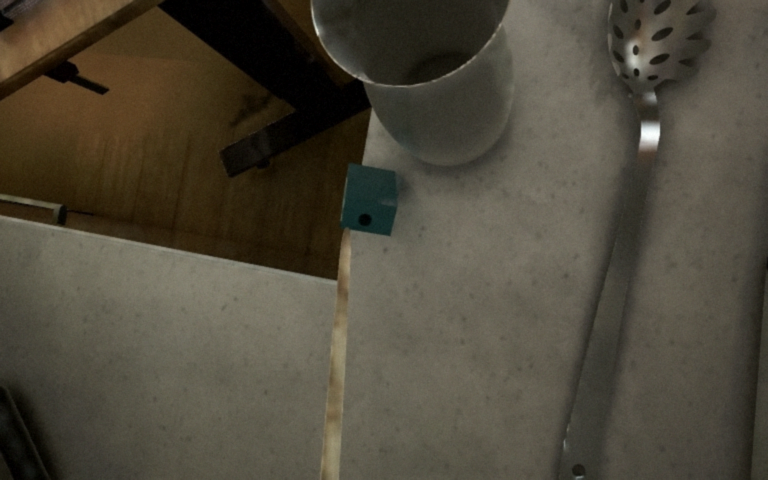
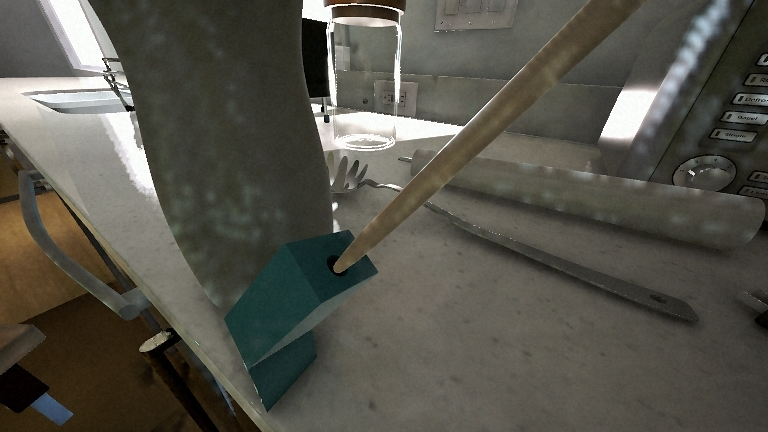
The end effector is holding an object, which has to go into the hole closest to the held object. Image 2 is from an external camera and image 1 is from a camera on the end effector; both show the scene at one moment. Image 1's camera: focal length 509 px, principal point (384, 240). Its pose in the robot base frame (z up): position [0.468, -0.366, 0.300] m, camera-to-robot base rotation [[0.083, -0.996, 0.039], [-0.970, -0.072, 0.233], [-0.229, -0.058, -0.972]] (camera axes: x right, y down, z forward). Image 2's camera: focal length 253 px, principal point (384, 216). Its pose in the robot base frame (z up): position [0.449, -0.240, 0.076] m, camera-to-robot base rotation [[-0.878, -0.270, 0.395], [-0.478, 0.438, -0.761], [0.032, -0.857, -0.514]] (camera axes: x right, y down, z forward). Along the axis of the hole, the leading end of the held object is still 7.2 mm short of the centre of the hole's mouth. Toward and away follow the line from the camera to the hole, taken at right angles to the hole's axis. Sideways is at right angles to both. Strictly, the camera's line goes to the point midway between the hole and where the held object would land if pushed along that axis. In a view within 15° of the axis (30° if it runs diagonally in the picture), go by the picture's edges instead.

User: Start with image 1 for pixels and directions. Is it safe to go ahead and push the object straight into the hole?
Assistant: Not yet. Move the object 10 mm right and 2 mm toward the camera. Then push it straight in.
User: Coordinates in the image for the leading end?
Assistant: (347, 228)
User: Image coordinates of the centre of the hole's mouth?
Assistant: (365, 220)
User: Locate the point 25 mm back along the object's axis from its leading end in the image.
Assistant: (345, 253)
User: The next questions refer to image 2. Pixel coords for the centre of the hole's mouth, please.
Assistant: (337, 265)
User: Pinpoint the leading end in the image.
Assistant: (336, 270)
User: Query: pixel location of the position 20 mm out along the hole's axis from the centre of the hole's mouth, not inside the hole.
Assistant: (377, 226)
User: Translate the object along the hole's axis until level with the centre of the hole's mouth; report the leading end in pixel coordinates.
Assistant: (321, 284)
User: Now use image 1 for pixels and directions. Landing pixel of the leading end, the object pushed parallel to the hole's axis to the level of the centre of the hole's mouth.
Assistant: (347, 222)
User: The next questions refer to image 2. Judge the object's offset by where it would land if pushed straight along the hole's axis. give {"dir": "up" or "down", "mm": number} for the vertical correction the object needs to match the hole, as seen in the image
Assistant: {"dir": "up", "mm": 1}
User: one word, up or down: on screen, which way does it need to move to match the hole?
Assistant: up
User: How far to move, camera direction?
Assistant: 10 mm away from the camera.
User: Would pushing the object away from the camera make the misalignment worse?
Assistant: No
